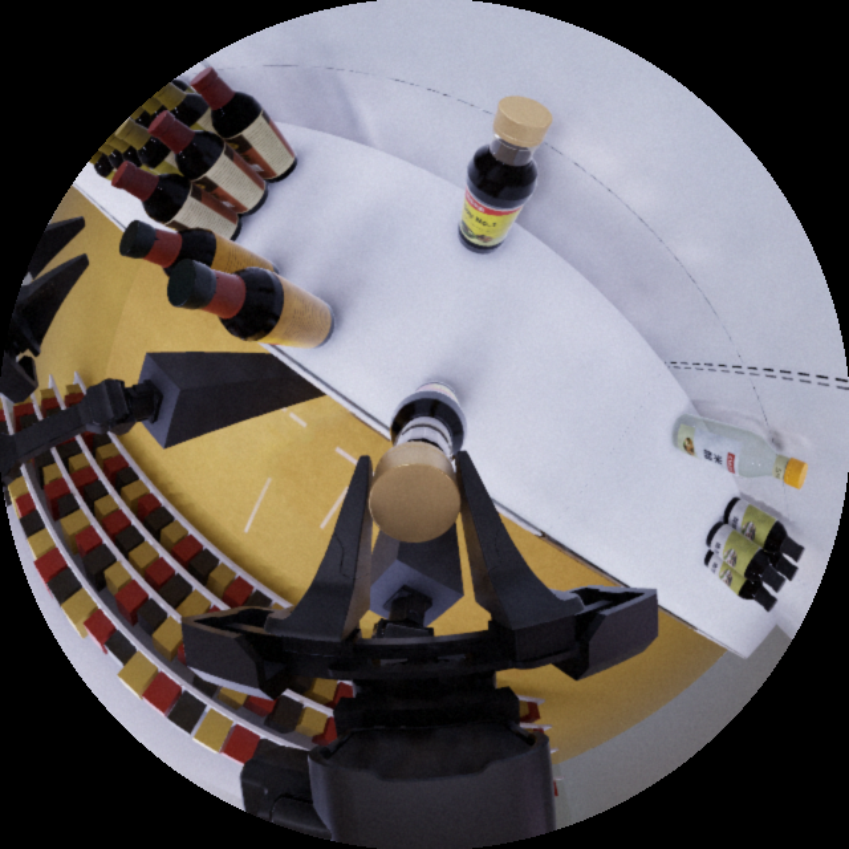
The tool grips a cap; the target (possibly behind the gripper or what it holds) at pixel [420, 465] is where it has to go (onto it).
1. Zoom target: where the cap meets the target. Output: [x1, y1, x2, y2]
[350, 390, 500, 540]
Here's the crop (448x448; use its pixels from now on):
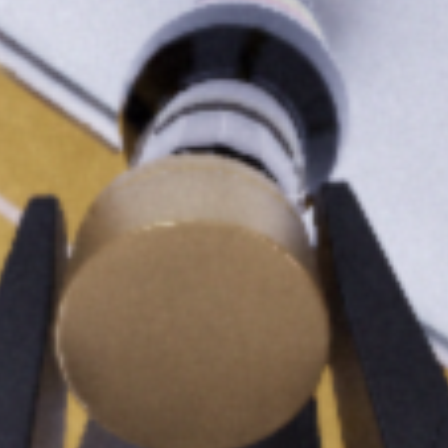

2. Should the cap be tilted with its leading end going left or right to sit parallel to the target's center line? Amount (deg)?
right, 6°

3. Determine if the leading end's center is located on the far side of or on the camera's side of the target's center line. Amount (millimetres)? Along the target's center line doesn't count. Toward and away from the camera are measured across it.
far side, 0.5 mm

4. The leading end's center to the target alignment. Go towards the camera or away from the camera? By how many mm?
towards, 0.5 mm

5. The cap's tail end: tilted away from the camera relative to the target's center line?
yes

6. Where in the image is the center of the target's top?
[209, 224]

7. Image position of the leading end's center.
[193, 266]

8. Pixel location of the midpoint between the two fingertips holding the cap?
[175, 199]

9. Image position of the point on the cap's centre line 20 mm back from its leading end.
[197, 333]

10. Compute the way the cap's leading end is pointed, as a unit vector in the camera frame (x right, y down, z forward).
[-0.06, -0.28, 0.96]

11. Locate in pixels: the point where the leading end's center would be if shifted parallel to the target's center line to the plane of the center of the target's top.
[200, 225]

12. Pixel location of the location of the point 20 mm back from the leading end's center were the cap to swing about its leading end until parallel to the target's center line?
[183, 322]
